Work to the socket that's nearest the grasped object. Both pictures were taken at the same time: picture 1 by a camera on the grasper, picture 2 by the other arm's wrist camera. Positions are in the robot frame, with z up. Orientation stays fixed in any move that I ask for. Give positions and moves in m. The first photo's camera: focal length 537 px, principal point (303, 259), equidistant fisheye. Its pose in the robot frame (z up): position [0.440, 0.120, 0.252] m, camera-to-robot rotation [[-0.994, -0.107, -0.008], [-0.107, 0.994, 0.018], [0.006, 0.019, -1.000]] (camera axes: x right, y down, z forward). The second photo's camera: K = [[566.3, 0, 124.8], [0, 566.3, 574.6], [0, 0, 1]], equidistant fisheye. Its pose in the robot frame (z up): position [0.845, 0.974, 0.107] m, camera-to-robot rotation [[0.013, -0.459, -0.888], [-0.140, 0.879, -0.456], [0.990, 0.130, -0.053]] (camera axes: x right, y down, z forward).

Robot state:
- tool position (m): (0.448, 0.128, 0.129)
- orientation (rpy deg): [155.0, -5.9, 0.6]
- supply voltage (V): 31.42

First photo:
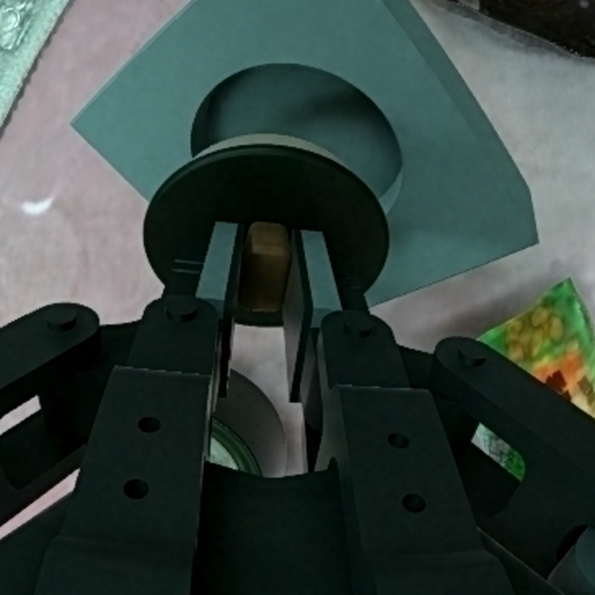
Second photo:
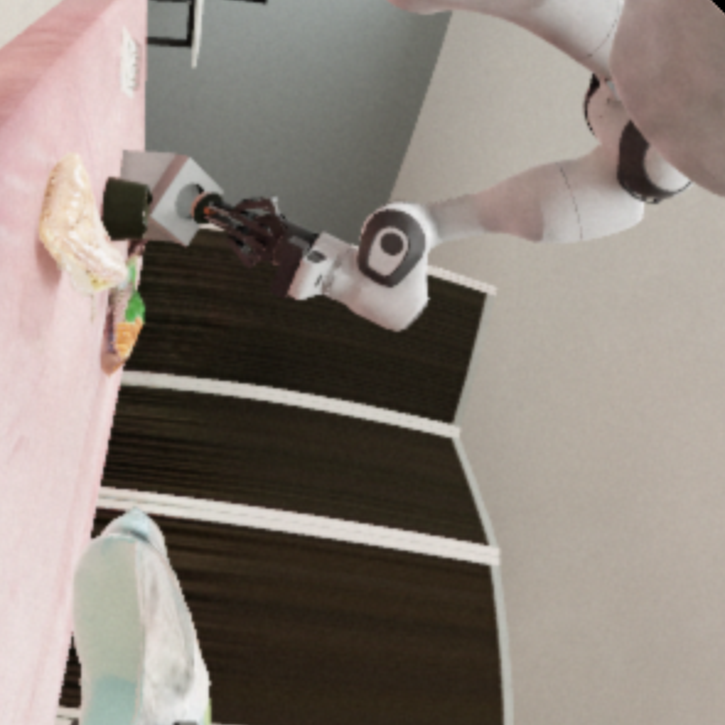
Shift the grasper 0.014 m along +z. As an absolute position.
(0.448, 0.128, 0.143)
